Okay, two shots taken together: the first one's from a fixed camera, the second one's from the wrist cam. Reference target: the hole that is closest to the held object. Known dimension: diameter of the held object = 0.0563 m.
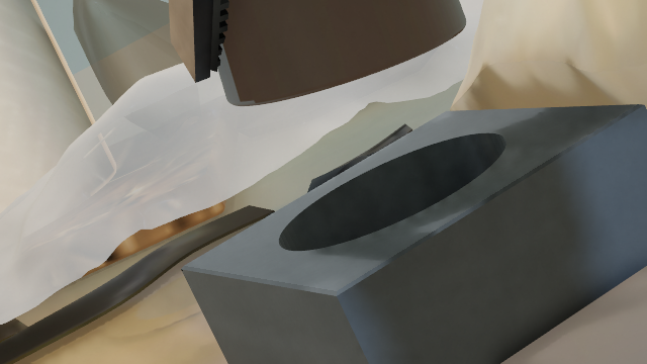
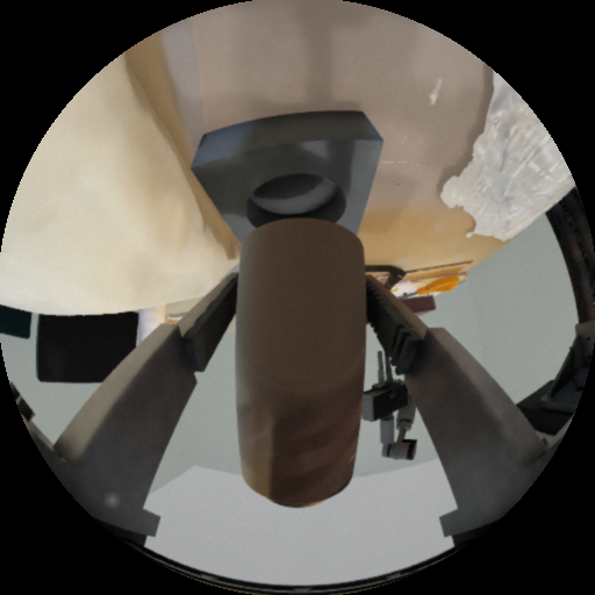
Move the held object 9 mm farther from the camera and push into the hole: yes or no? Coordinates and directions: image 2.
No. Tilt the held object's back end 6.5° right, pivoting on its leading end. Then make that move, and push it straight in.
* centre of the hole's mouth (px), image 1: (391,190)
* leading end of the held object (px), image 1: (348,65)
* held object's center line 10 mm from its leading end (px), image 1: (334,23)
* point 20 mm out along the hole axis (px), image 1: (355,113)
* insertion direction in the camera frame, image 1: [0.42, 0.88, 0.22]
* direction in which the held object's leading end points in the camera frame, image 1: [0.32, 0.93, 0.19]
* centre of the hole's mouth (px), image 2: (296,210)
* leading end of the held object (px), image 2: (302,253)
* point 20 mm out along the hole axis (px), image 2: (299,240)
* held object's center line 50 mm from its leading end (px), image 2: (300,365)
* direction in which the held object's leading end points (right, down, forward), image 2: [0.02, -0.96, 0.27]
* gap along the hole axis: 32 mm
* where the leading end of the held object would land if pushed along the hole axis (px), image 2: (296,201)
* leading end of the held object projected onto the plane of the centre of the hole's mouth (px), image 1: (407,192)
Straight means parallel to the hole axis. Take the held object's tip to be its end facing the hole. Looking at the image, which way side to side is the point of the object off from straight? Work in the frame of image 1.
Left
